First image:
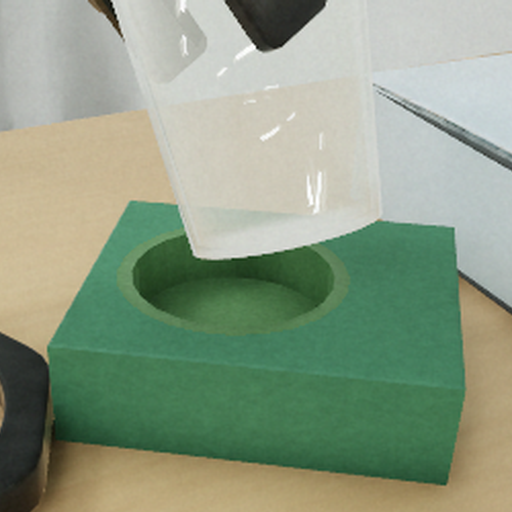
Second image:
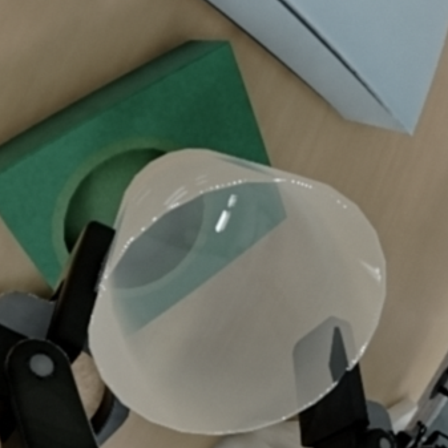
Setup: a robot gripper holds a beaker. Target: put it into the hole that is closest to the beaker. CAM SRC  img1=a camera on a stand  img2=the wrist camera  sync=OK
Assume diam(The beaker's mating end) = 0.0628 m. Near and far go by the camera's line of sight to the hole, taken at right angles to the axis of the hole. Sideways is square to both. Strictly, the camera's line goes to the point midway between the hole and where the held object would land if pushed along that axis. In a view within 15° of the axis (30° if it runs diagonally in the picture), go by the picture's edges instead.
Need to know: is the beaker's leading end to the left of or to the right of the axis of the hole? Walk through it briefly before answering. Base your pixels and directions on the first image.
Leading end at (286, 232), hole at (233, 274)
Gap along the axis ≈ 17.7 mm
Pushed straight in, it lands at (283, 282)
Its miss has a component of 50.4 px to the right
Scale that way ≈ 3.08 px/mm
Offset = 50.4 / 3.08 = 16.4 mm
Answer: Right

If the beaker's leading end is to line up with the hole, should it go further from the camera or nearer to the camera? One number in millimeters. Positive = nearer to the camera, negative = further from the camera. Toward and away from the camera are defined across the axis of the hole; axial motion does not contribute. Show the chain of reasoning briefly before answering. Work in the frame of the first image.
The first image: leading end at (286, 232), hole at (233, 274)
The second image: leading end at (192, 221), hole at (138, 222)
Let g be the gap along the axis, d the offset away from the first image's camera, and s the offset to the right in the first image
s ≈ 16.3 mm
In the first image it looks 13.3 mm out along the axis: 0.88 g + 0.47 d - 0.01 s = 13.3
In the second image it looks 15.6 mm out along the axis: 0.55 g - 0.83 d + 0.13 s = 15.6
Solving: g = 17.7 mm, d = -4.5 mm
Answer: -4.5

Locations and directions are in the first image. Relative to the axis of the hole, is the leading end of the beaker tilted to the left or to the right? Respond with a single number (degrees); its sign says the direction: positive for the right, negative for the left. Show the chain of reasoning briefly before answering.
Leading end at (286, 232)
50 mm back along its center line: (253, 66)
If it were straight, that would be at (296, 70)
The difference has a component of 42.8 px to the left
At about 3.46 px/mm, that's 42.8 / 3.46 = 12.4 mm
Its rear end leans asin(12.4 / 50) = 14° that way, so its leading end points to the right
Answer: 14

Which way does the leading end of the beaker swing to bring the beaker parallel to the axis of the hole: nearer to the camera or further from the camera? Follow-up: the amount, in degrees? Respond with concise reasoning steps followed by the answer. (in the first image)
If it were straight, the beaker would be seen about 64° from end-on
It's seen about 81° from end-on
Its rear end leans 81 - 64 = 17° further from the camera, so its leading end points nearer to the camera
Answer: 17 deg further
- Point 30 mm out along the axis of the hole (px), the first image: (235, 187)
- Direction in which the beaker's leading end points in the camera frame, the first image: [0.22, 0.93, 0.31]
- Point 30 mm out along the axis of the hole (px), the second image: (171, 253)
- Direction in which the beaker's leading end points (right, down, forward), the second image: [-0.17, -0.10, 0.98]
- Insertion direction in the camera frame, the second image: [-0.51, -0.19, 0.84]
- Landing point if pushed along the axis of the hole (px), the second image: (172, 206)

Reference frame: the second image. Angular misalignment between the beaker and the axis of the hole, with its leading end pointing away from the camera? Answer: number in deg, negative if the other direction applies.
19
